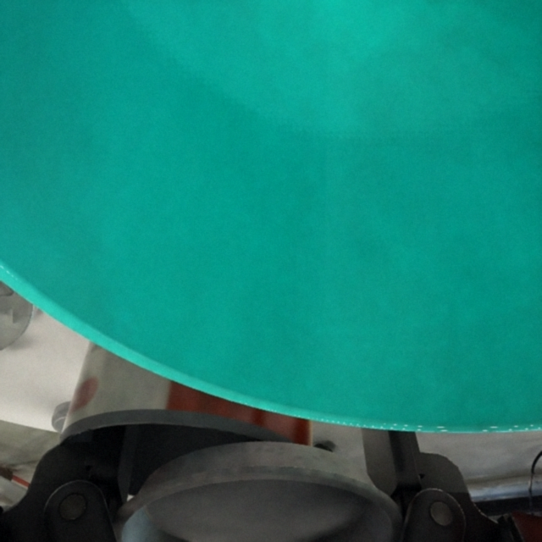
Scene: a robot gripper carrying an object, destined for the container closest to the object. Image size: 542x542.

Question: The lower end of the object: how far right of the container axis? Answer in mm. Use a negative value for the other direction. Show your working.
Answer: Leading end at (257, 501), container at (186, 472)
Gap along the axis ≈ 5.8 mm
Pushed straight in, it lands at (259, 476)
Its miss has a component of 73.5 px right
Scale that way ≈ 4.0 px/mm
Offset = 73.5 / 4.0 = 18.4 mm
Answer: 18.4
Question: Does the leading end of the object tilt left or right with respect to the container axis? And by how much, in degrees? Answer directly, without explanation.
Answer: left, 4°
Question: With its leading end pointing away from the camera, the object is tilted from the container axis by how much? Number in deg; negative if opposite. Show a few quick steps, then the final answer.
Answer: If it were straight, the object would be seen about 76° from end-on
It's seen about 66° from end-on
Its rear end leans 76 - 66 = 10° toward the camera, so its leading end points away from the camera
Answer: 10
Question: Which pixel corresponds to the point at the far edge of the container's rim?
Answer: (188, 504)
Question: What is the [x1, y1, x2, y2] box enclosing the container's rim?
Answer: [61, 424, 306, 505]
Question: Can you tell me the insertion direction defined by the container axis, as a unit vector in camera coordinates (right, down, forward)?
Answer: [0.05, -0.77, 0.64]
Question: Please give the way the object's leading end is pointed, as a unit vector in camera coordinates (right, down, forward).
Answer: [-0.03, -0.66, 0.75]
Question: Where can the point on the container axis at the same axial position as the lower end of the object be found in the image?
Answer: (182, 496)
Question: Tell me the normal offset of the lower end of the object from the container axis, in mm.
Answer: 18.4 mm
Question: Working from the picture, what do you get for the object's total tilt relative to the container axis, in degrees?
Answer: 10°
